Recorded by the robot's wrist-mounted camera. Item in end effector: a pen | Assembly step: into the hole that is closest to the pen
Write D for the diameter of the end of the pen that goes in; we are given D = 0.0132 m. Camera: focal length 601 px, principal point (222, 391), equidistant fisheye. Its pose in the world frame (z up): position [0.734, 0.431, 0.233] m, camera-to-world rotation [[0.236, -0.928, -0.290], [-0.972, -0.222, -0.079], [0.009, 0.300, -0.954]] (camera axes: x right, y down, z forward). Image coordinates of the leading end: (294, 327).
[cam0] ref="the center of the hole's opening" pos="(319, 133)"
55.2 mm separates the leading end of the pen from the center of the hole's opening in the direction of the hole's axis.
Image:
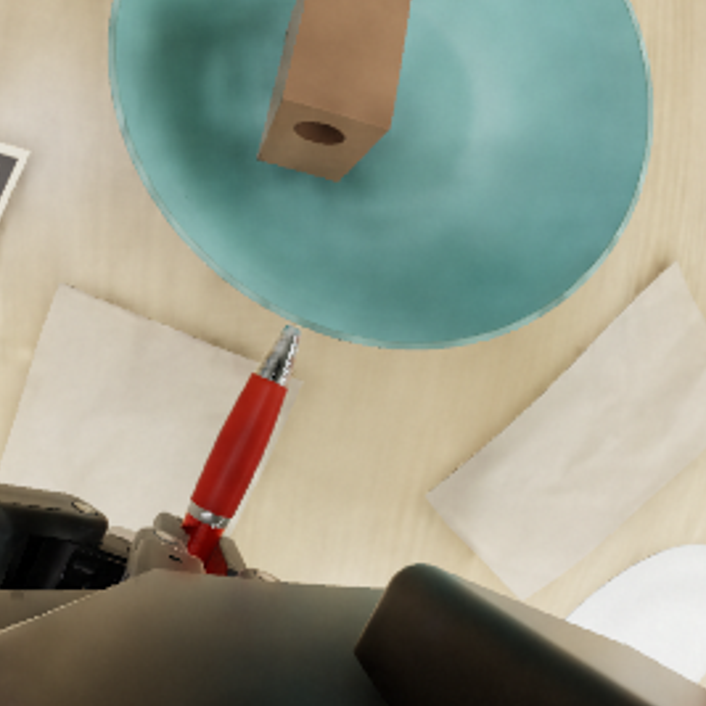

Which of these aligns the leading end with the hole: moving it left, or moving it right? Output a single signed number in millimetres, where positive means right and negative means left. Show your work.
Leading end at (294, 327), hole at (319, 133)
Gap along the axis ≈ 55.2 mm
Pushed straight in, it lands at (336, 132)
Its miss has a component of 16.8 px right
Scale that way ≈ 3.64 px/mm
Offset = 16.8 / 3.64 = 4.6 mm
Answer: -4.6
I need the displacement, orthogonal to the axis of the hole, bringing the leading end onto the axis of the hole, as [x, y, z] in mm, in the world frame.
[-0.9, 4.1, -3.6]
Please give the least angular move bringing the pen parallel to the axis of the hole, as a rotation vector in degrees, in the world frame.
[3, 3, 11]
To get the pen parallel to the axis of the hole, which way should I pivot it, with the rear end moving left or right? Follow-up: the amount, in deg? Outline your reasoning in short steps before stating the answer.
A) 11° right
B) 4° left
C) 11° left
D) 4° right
Leading end at (294, 327)
50 mm back along its center line: (215, 500)
If it were straight, that would be at (249, 513)
The difference has a component of 36.6 px left
At about 3.78 px/mm, that's 36.6 / 3.78 = 9.7 mm
Its rear end leans asin(9.7 / 50) = 11° that way, so its leading end points right
Answer: A
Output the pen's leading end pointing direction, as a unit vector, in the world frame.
[0.96, -0.19, -0.20]
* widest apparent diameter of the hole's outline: 53 px
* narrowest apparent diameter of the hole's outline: 20 px
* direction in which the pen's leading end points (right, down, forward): [0.41, -0.91, -0.07]
